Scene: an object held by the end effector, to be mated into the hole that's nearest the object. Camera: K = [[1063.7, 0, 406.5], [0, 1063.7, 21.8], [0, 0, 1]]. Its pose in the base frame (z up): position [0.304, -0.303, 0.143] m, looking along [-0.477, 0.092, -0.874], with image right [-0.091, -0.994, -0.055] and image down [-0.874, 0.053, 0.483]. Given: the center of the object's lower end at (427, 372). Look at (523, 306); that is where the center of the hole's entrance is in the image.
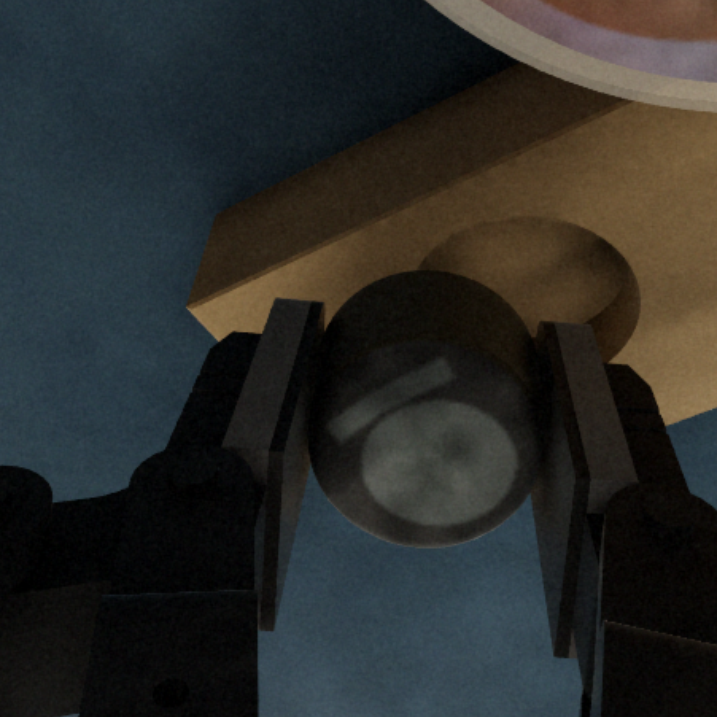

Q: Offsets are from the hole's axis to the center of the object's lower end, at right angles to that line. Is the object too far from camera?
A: No

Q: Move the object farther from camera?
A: Yes

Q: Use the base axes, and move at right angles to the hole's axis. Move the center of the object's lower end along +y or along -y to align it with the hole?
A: -y

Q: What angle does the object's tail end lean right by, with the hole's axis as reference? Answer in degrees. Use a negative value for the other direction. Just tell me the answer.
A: 1

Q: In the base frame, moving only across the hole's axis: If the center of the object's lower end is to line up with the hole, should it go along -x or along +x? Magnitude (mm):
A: 2 mm -x

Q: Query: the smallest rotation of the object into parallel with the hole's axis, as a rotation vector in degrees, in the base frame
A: [-2, -17, 0]

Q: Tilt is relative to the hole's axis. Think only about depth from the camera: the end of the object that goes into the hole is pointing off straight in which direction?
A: Away from the camera

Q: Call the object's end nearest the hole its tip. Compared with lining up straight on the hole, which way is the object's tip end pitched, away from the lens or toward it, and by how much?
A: Away from the lens, 17°

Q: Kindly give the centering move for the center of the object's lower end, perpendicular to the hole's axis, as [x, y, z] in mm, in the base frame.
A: [-2.3, -13.8, 0.0]
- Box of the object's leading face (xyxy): [317, 269, 538, 470]
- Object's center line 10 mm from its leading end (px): (425, 413)
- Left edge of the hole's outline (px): (408, 305)
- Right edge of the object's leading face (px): (538, 372)
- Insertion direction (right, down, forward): [0.06, -0.48, 0.87]
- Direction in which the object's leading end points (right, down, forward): [0.04, -0.21, 0.98]
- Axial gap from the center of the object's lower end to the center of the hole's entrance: 15 mm
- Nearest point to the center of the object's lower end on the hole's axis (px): (527, 381)
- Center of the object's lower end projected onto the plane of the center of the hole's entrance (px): (431, 297)
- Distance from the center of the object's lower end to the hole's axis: 14 mm
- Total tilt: 17°
